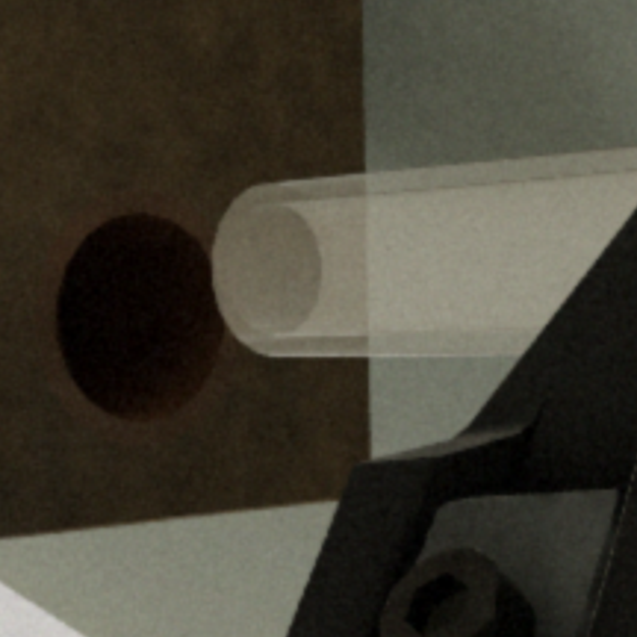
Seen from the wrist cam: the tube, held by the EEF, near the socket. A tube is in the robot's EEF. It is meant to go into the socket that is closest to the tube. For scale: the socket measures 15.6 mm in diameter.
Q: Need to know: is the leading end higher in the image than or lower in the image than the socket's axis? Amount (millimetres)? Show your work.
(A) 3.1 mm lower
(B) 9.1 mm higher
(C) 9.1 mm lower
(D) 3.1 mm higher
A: Leading end at (275,269), socket at (143,317)
Gap along the axis ≈ 7.2 mm
Pushed straight in, it lands at (214,272)
Its miss has a component of 41.0 px up in the image
Scale that way ≈ 13.21 px/mm
Offset = 41.0 / 13.21 = 3.1 mm
Final answer: D
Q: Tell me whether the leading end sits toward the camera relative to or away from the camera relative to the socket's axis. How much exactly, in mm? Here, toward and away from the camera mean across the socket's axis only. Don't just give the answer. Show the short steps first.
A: Leading end at (275,269), socket at (143,317)
Gap along the axis ≈ 7.2 mm
Pushed straight in, it lands at (214,272)
Its miss has a component of 72.2 px away from the camera
Scale that way ≈ 10.43 px/mm
Offset = 72.2 / 10.43 = 6.9 mm
Final answer: 6.9 mm away
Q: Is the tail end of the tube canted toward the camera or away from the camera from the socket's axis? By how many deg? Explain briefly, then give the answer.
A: If it were straight, the tube would be seen about 41° from end-on
It's seen about 45° from end-on
Its tail end leans 45 - 41 = 4° away from the camera, so its leading end points toward the camera
Final answer: 4° away
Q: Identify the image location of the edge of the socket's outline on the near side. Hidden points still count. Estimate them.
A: (55,322)
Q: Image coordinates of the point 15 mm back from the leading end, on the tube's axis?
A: (429,260)
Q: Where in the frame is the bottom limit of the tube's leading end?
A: (279,356)
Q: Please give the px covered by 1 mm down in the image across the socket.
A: 13.5
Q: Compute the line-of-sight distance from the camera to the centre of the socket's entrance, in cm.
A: 13.2 cm
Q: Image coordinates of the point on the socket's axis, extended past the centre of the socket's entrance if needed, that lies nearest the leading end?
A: (204,315)
